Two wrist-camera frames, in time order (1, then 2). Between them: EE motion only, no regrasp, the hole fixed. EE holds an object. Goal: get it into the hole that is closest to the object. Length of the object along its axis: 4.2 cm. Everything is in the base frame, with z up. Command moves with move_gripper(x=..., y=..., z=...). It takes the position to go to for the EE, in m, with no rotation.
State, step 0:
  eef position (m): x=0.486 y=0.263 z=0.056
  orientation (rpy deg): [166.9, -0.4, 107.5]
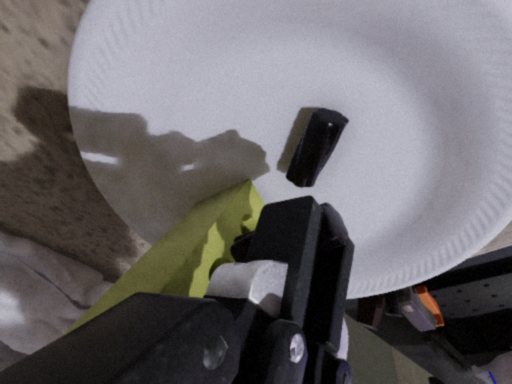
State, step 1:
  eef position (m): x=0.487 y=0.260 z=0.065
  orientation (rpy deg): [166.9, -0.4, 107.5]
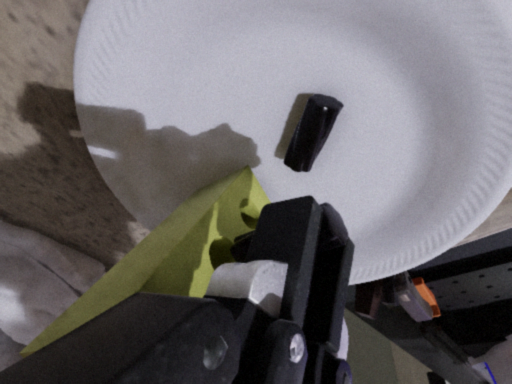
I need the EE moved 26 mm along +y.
move_gripper(x=0.487, y=0.286, z=0.065)
